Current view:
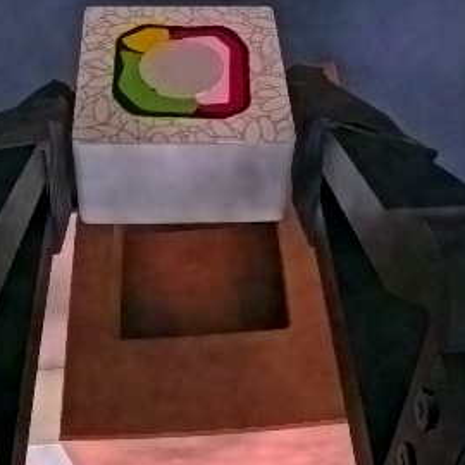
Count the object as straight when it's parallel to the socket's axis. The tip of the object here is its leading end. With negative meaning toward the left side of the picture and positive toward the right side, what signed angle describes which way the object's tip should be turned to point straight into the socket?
+6.6°

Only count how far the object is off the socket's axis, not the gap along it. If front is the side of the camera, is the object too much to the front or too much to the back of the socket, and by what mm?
Too much to the back, 3 mm.

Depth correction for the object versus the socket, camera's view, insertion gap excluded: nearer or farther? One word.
nearer
